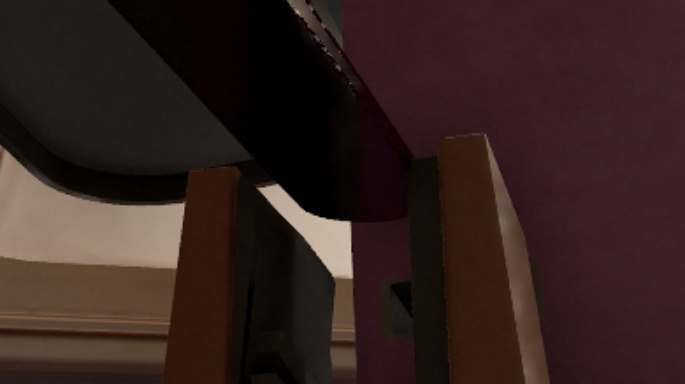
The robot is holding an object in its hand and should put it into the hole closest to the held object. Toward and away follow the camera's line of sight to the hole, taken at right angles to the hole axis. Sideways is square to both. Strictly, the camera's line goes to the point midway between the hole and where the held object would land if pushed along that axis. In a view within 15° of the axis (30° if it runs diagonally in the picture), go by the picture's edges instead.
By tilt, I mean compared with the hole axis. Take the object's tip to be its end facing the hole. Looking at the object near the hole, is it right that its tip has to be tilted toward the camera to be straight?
Yes
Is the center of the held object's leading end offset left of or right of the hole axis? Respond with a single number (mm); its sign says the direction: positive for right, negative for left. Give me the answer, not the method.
-2.8
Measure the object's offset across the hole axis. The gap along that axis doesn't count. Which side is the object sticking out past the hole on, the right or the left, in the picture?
left
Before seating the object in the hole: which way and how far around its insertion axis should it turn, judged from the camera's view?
counterclockwise 4°
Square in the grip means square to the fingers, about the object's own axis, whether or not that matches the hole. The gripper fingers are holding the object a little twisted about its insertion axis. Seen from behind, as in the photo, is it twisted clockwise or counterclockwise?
Clockwise
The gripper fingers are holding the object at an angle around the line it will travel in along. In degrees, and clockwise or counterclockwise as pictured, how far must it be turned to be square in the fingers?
3 degrees, counterclockwise
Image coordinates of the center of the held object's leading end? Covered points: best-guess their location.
[378, 211]
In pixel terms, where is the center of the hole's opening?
[460, 299]
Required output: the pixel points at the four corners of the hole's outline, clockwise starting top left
[389, 283], [528, 263], [534, 317], [391, 336]
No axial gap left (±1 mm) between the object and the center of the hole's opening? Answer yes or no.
no
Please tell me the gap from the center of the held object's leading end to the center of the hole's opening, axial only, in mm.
32.1
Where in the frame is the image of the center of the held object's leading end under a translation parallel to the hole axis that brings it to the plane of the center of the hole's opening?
[441, 313]
